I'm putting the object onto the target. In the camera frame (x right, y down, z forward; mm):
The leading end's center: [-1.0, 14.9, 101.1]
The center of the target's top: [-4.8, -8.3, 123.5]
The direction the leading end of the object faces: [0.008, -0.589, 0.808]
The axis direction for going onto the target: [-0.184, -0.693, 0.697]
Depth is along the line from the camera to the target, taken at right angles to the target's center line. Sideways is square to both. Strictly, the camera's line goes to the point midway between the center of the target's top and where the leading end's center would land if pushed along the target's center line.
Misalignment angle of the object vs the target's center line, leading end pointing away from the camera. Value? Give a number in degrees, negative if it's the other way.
10
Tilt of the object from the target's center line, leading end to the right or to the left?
right
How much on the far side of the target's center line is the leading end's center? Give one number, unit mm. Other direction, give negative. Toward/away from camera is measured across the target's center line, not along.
0.4
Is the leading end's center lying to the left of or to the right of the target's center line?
left
